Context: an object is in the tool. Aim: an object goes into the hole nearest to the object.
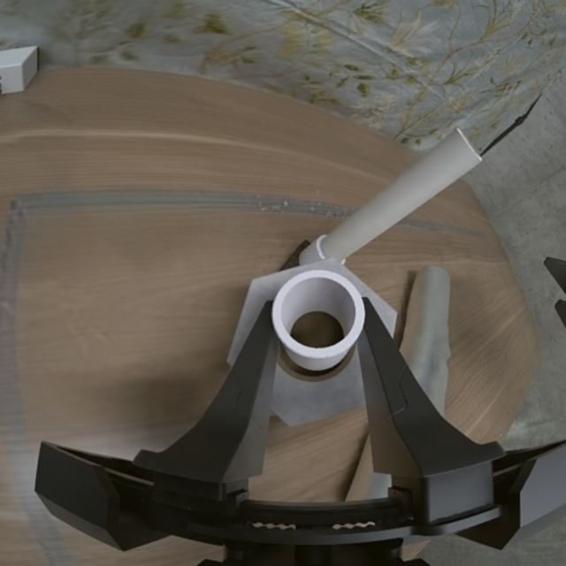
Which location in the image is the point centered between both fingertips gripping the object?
[313, 304]

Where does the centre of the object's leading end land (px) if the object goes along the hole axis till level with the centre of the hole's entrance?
[316, 337]

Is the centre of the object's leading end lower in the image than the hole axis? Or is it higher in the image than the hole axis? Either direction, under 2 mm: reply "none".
none

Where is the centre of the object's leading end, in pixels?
[316, 336]

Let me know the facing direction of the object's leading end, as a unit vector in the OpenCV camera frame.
[0.10, 0.40, 0.91]

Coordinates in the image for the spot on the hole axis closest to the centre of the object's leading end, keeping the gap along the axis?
[313, 337]

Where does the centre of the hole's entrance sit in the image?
[313, 338]

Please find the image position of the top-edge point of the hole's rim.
[312, 301]

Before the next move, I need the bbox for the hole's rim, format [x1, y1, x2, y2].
[275, 301, 351, 376]

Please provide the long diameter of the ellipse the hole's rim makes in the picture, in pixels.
76

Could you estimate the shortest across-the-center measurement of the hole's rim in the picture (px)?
74

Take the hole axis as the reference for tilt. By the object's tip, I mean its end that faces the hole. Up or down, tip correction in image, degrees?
Up 4°

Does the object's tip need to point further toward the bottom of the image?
No
